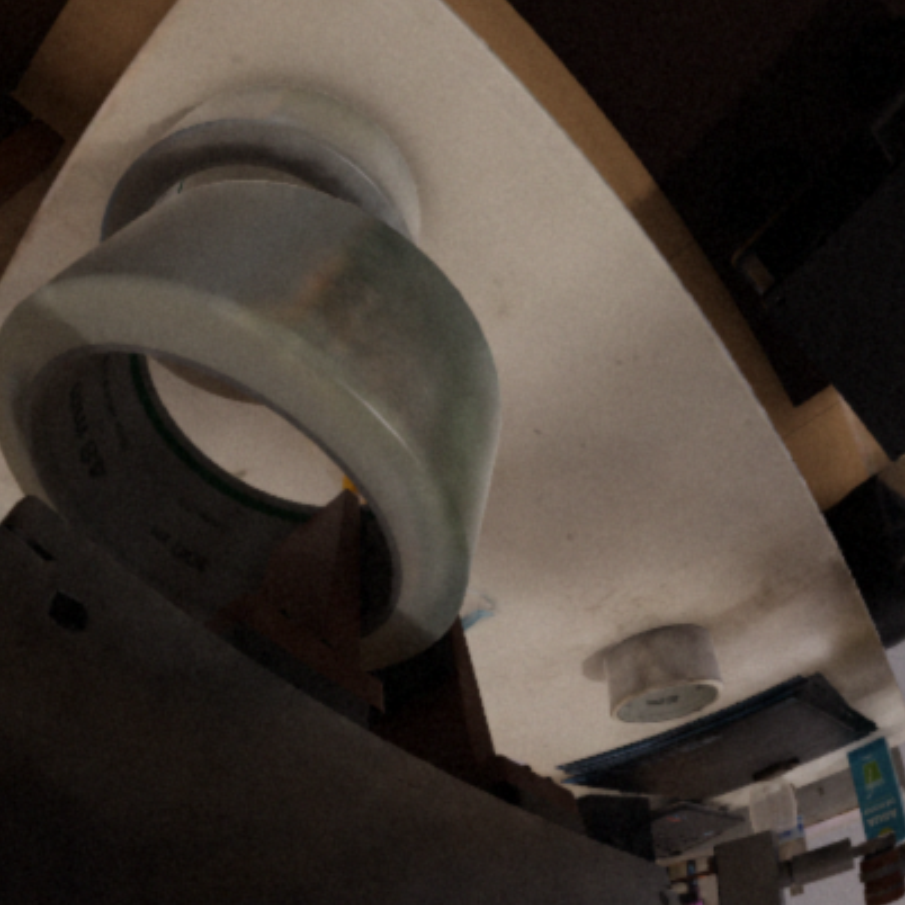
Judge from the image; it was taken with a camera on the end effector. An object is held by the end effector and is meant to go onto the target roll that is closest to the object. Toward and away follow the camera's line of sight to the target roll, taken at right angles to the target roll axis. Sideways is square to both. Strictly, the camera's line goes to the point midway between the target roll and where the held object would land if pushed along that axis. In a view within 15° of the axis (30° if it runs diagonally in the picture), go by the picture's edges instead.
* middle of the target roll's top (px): (249, 282)
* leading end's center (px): (282, 390)
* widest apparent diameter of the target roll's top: 326 px
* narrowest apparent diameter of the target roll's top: 278 px
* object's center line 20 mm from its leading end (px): (247, 442)
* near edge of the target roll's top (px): (304, 132)
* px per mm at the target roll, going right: 3.2
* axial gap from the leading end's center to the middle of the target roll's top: 48.7 mm
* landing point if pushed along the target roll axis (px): (312, 287)
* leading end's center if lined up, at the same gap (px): (205, 382)

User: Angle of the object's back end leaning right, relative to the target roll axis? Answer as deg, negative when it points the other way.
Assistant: -12

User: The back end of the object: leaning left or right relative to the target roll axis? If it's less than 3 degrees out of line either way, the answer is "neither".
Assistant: left
